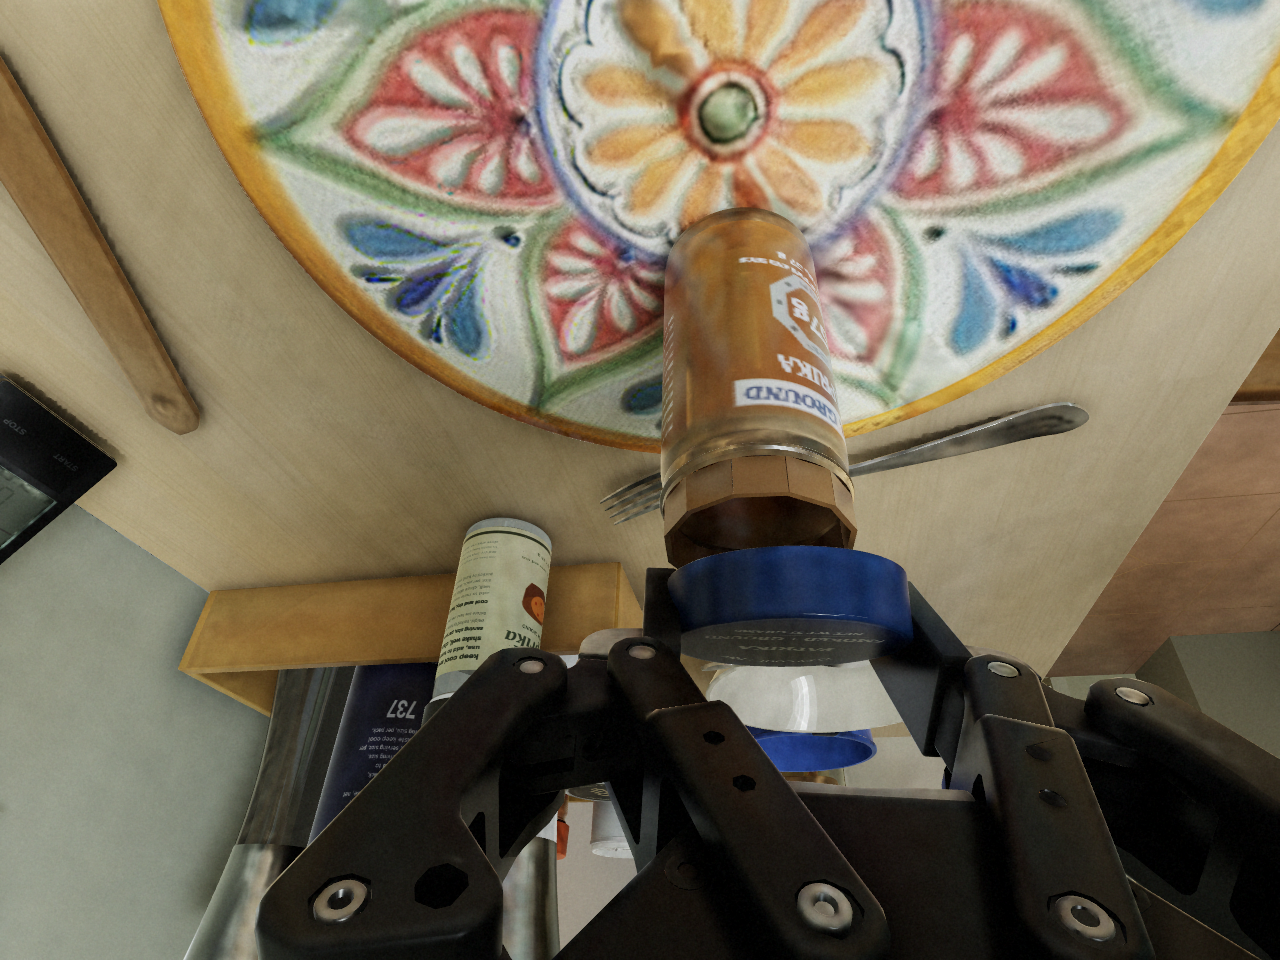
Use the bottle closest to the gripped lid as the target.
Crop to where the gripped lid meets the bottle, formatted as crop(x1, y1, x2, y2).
crop(600, 320, 980, 700)
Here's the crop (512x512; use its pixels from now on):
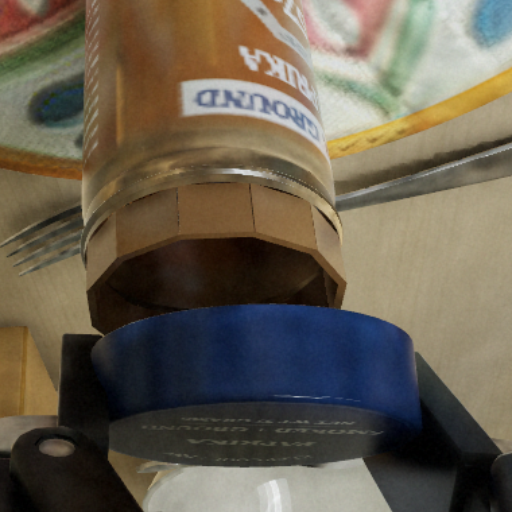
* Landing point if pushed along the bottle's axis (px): [241, 294]

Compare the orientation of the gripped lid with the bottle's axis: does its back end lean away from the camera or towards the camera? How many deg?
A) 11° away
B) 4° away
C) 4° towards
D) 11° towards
A
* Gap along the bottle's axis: 11.6 mm
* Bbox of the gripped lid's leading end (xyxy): [91, 303, 413, 394]

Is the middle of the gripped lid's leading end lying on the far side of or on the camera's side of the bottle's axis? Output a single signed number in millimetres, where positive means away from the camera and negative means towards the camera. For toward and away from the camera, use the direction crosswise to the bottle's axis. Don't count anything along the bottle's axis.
-3.8

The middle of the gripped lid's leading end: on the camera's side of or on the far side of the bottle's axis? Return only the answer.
Camera's side
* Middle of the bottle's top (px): [213, 307]

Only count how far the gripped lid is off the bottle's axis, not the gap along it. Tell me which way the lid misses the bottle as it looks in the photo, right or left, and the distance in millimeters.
Right, 4.8 millimeters

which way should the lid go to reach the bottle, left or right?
left
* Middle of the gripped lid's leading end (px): [247, 355]
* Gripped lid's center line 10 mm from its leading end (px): [251, 417]
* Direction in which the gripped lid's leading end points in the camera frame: [0.03, -0.91, 0.42]
